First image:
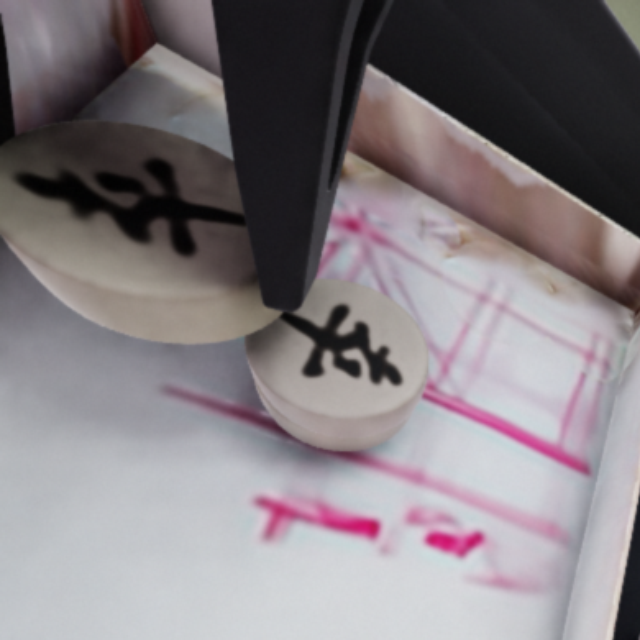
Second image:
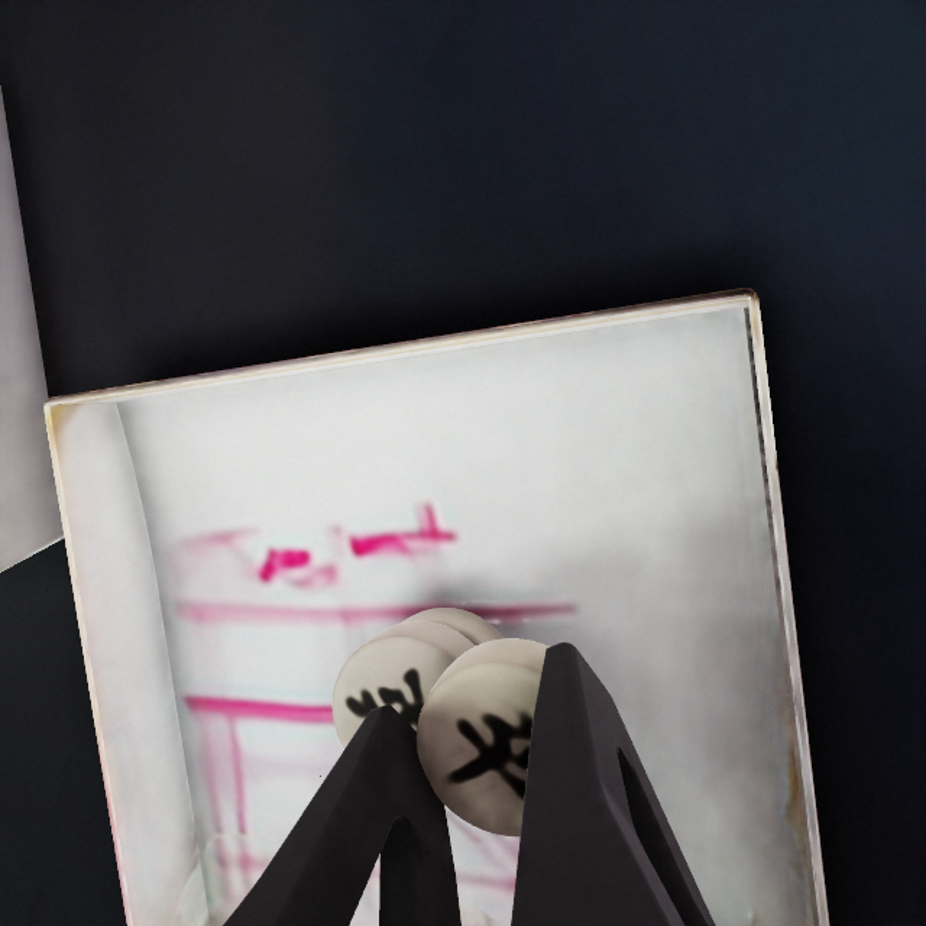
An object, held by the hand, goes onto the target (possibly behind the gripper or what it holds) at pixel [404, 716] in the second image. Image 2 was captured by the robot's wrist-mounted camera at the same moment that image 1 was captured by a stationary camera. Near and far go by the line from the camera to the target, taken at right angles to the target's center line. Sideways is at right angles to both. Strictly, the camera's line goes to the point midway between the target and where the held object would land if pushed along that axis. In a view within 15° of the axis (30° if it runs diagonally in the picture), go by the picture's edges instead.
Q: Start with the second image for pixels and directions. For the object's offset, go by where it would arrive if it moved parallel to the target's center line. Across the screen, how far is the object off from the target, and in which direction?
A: 20.1 mm to the right
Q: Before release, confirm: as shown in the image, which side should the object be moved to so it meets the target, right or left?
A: Left
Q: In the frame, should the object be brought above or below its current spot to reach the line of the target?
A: Below
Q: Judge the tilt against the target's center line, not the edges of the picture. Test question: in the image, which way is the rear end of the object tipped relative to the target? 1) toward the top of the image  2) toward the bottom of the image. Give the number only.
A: 2
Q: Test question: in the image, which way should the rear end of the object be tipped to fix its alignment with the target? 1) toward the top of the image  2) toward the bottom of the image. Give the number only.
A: 1
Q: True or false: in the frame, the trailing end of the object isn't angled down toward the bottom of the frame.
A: False
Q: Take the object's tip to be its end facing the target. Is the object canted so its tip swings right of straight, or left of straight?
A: Left
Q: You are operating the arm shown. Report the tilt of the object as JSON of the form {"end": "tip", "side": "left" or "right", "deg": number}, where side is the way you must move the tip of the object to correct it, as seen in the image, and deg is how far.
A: {"end": "tip", "side": "right", "deg": 2}
